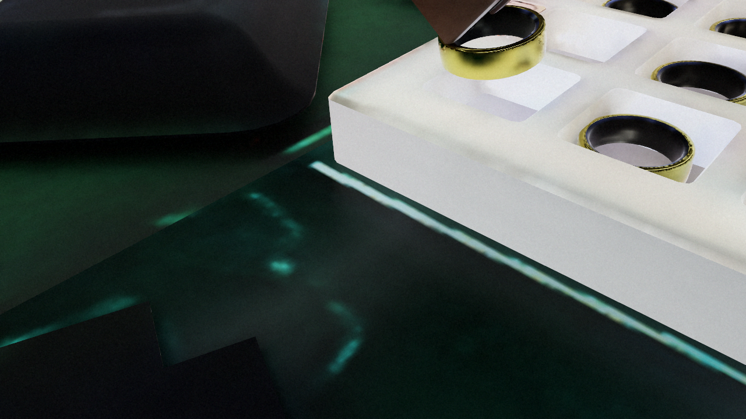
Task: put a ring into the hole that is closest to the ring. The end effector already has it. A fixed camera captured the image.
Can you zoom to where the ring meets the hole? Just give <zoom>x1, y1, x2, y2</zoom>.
<zoom>370, 0, 710, 340</zoom>
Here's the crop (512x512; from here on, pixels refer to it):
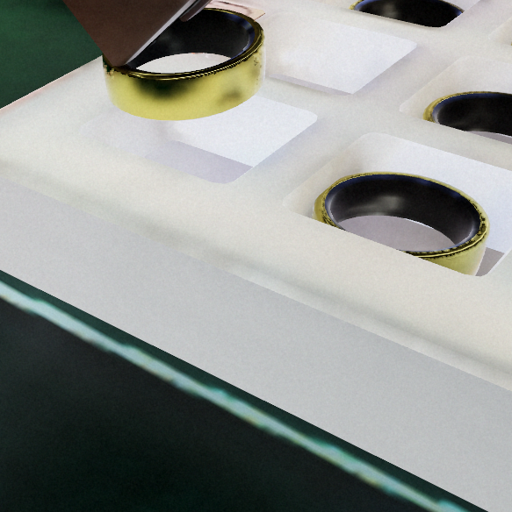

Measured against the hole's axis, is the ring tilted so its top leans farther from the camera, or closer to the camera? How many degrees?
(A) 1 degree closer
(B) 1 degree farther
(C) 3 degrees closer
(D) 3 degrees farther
C

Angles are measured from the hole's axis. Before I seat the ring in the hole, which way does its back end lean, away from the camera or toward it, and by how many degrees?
Toward the camera, by 3 degrees.

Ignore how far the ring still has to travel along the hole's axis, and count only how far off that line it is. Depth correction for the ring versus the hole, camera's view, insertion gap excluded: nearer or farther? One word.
farther

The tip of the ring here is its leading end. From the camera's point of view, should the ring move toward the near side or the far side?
Toward the far side.

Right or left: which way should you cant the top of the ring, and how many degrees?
Right, 7 degrees

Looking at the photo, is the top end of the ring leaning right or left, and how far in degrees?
Left, 7°

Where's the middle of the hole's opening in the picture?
(197, 123)

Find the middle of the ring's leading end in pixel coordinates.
(184, 84)

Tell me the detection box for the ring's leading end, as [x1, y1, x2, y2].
[106, 49, 264, 123]

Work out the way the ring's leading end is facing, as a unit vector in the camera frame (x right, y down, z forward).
[0.17, 0.76, 0.63]

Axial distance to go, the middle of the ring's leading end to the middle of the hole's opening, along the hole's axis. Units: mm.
7.3 mm

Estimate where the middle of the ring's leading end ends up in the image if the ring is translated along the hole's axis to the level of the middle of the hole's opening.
(181, 128)

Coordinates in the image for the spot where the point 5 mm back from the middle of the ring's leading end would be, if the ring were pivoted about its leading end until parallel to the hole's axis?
(186, 52)
